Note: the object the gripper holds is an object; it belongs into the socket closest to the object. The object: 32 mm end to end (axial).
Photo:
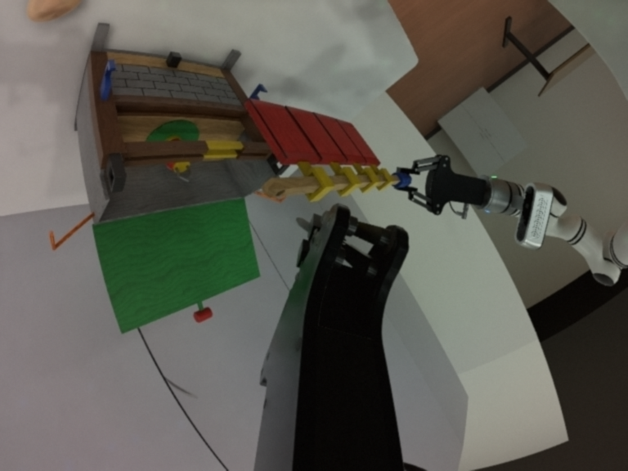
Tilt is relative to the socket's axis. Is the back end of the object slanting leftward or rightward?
It slants rightward.
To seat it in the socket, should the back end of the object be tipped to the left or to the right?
left
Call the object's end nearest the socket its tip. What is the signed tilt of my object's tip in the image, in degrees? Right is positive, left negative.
-19.2°
